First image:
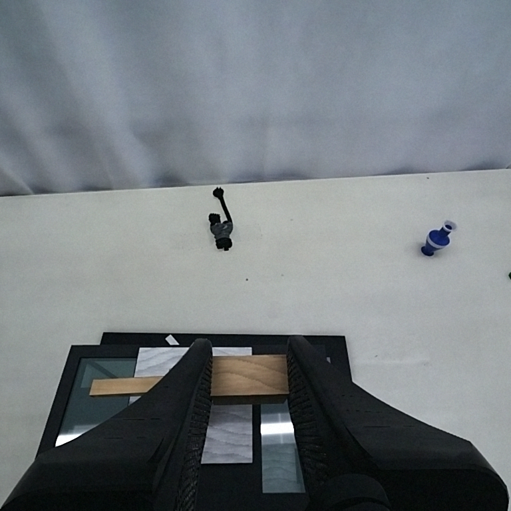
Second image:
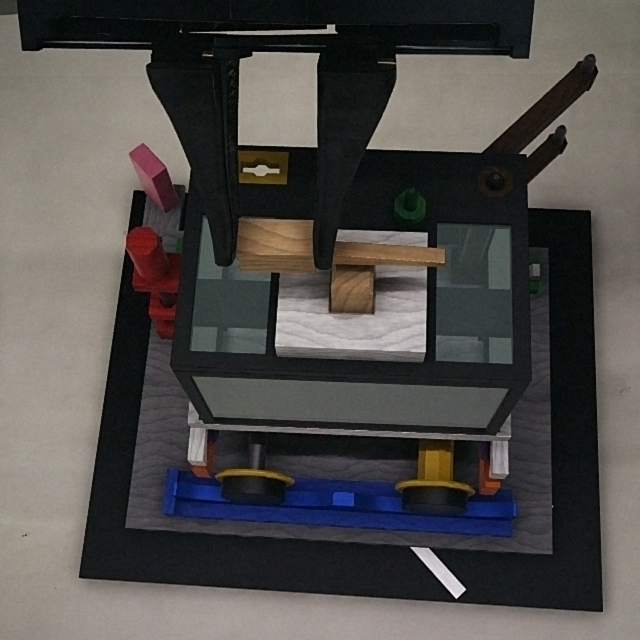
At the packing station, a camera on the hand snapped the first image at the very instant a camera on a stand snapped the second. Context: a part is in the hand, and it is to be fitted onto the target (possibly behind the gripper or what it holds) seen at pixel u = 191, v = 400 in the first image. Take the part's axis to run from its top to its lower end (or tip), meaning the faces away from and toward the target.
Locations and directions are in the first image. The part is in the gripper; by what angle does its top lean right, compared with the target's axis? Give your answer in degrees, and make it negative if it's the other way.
-1
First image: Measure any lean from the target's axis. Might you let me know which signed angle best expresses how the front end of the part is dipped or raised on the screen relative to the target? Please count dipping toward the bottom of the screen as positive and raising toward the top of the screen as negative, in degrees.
+2°
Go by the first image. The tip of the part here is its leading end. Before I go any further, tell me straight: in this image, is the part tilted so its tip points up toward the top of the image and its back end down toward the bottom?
No
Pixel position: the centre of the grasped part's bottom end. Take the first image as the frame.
(190, 387)
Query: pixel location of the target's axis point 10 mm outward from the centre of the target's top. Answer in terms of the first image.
(188, 396)
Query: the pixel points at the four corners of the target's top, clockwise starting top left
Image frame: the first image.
(139, 346), (252, 346), (253, 463), (115, 466)
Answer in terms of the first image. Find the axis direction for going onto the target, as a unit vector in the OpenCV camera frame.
[-0.04, 0.55, 0.83]
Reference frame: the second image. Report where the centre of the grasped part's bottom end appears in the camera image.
(342, 257)
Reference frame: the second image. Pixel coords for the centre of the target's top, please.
(352, 288)
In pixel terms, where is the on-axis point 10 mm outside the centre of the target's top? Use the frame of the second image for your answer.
(352, 278)
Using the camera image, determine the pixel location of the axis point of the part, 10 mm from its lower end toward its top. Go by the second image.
(342, 246)
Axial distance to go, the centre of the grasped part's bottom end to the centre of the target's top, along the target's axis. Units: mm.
31.6 mm
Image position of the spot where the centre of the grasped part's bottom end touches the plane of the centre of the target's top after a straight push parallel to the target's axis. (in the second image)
(343, 287)
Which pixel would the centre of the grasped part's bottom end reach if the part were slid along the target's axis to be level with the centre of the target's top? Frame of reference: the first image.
(198, 400)
